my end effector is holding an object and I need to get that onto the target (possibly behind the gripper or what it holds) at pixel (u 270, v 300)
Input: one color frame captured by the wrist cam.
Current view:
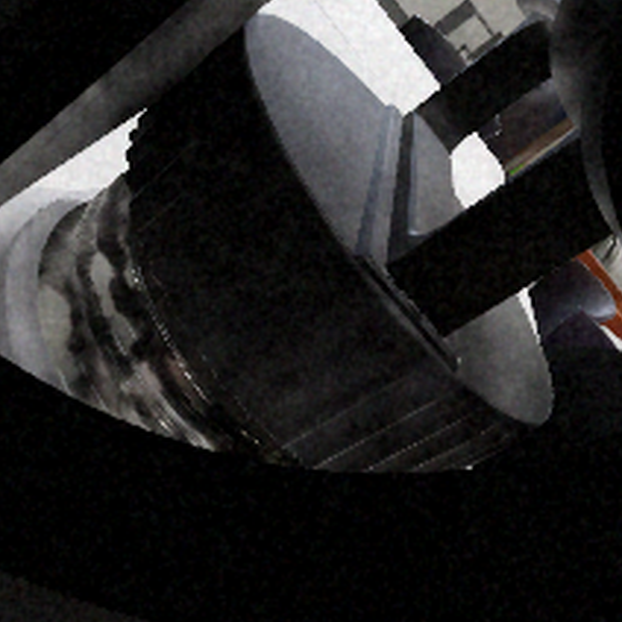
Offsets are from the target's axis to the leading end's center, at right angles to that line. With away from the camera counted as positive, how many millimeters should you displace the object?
2.6 mm

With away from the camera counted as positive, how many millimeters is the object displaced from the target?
-2.6 mm

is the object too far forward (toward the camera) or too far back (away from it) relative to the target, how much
too far forward, 2.6 mm
